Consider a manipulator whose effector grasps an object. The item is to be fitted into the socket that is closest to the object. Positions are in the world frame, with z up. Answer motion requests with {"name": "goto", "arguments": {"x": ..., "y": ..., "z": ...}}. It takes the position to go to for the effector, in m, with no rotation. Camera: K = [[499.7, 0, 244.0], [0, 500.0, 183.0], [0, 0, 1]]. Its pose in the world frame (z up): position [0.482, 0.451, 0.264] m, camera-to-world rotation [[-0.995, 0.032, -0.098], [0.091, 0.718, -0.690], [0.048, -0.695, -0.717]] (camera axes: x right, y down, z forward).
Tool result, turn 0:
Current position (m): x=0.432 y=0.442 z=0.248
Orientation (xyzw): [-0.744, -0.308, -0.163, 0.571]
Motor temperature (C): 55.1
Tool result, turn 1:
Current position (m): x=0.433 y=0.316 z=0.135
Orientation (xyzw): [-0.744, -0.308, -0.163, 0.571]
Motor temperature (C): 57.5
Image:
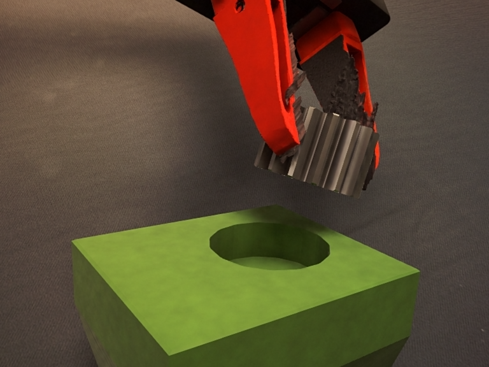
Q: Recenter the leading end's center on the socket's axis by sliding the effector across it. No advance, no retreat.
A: {"name": "goto", "arguments": {"x": 0.449, "y": 0.330, "z": 0.144}}

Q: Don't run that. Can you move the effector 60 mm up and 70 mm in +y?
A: {"name": "goto", "arguments": {"x": 0.433, "y": 0.386, "z": 0.195}}

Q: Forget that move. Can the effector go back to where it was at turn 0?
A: {"name": "goto", "arguments": {"x": 0.432, "y": 0.442, "z": 0.248}}
